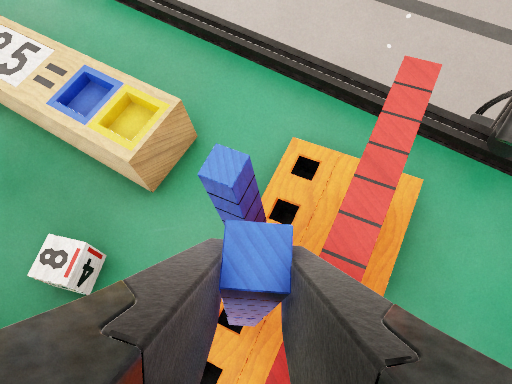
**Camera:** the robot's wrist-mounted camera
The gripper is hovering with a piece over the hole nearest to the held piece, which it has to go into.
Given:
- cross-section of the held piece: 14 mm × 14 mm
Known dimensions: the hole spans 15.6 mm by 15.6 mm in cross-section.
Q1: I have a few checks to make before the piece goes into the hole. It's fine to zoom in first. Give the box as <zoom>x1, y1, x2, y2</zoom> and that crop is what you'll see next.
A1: <zoom>190, 260, 300, 370</zoom>
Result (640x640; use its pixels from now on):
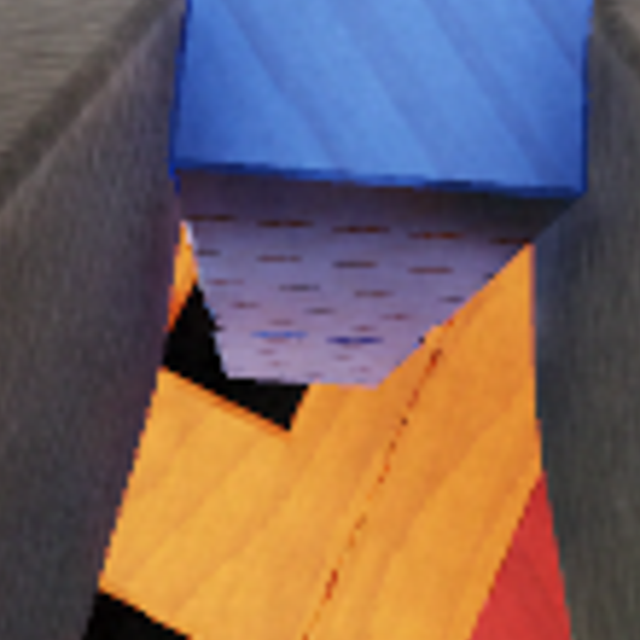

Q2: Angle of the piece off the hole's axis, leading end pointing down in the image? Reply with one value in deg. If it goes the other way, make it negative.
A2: -5

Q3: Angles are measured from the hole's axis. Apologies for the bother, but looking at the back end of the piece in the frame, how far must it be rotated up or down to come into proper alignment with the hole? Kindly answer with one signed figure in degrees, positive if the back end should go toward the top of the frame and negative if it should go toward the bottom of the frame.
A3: +5°

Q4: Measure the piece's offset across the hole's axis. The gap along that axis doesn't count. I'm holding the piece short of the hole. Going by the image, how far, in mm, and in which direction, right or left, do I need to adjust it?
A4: 8.9 mm, left

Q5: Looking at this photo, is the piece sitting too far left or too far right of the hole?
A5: It's sitting too far right.

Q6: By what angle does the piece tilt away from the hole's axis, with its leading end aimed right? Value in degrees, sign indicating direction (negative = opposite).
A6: -10

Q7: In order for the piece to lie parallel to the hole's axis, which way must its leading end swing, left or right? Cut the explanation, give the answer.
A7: Right

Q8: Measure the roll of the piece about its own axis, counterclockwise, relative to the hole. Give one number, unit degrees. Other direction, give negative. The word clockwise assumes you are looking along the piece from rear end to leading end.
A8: 22

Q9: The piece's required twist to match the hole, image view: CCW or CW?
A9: CW

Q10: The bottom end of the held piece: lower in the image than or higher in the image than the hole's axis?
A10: Lower

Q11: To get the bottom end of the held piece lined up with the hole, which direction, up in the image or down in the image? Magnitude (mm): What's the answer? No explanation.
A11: 1.6 mm up

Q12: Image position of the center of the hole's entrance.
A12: (253, 323)

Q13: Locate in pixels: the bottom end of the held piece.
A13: (307, 301)

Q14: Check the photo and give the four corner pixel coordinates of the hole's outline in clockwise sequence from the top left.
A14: (220, 214), (361, 282), (288, 438), (145, 365)

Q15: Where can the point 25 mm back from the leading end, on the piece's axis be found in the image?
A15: (314, 277)

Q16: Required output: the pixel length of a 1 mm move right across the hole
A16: 9.8

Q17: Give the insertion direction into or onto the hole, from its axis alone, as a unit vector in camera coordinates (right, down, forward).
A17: [0.12, 0.44, 0.89]

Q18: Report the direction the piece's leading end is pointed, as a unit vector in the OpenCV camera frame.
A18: [-0.05, 0.37, 0.93]

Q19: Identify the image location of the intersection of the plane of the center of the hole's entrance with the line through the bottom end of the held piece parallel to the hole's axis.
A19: (341, 338)
